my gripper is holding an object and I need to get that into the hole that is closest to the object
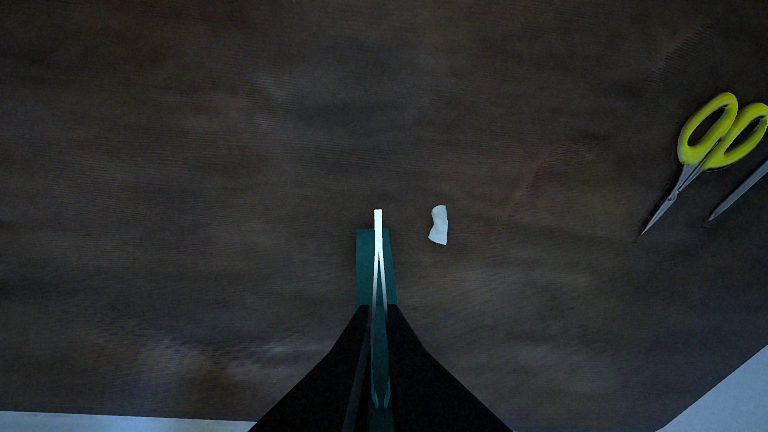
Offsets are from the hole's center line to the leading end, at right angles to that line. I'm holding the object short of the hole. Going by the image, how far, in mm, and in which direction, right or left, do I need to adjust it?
2 mm, right
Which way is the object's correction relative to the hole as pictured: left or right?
Right
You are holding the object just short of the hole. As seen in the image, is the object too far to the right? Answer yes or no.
No
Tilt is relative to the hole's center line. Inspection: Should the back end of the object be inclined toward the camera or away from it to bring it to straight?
The back end should be inclined 8° toward the camera.
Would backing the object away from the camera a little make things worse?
No
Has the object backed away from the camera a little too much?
No
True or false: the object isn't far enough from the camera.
True
